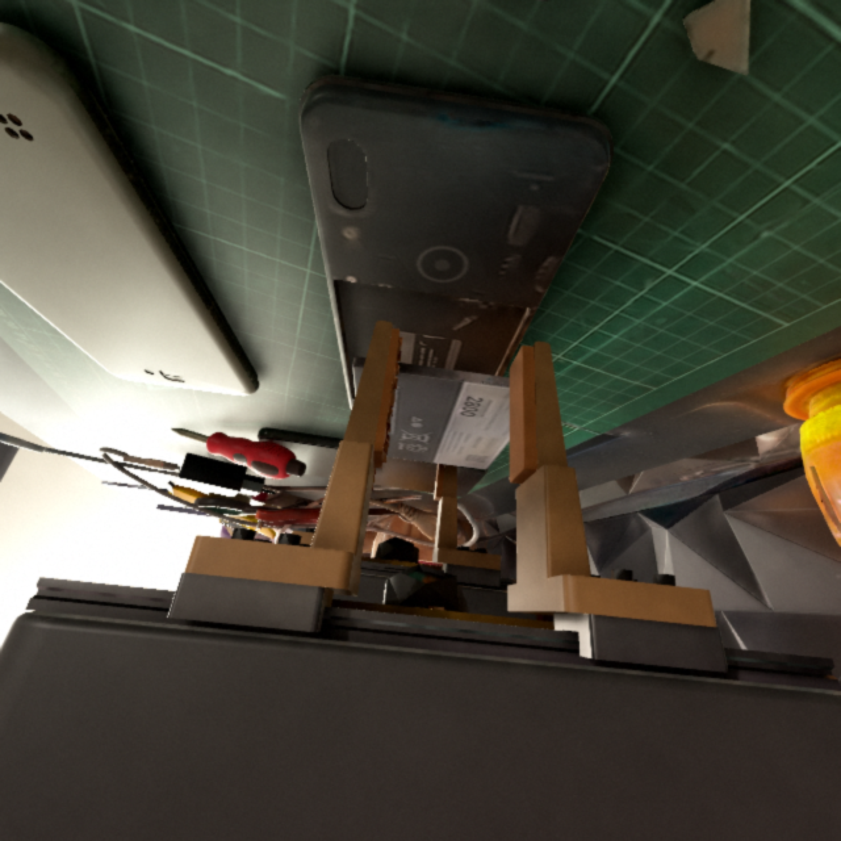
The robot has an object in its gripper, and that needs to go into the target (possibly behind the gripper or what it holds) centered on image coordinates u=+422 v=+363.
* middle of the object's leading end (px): (435, 421)
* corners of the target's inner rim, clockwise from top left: (332, 278), (532, 307), (478, 416), (351, 398)
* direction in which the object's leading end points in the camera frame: [0.10, -0.90, 0.42]

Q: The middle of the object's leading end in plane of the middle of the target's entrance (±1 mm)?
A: no
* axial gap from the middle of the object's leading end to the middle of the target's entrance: 22.8 mm

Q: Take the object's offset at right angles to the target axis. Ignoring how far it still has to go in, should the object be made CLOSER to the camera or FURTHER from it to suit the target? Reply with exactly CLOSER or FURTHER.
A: CLOSER

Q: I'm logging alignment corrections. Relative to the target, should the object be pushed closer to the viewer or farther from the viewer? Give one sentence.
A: It should be pushed closer to the viewer.

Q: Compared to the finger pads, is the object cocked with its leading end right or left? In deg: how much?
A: Hard to tell from this view: probably between 7 deg left and 25 deg right. A closer look or another angle would help.

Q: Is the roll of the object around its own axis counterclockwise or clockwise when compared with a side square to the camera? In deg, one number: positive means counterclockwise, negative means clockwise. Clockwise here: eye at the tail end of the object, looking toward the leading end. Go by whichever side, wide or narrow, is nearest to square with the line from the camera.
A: -5
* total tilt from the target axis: 1 deg
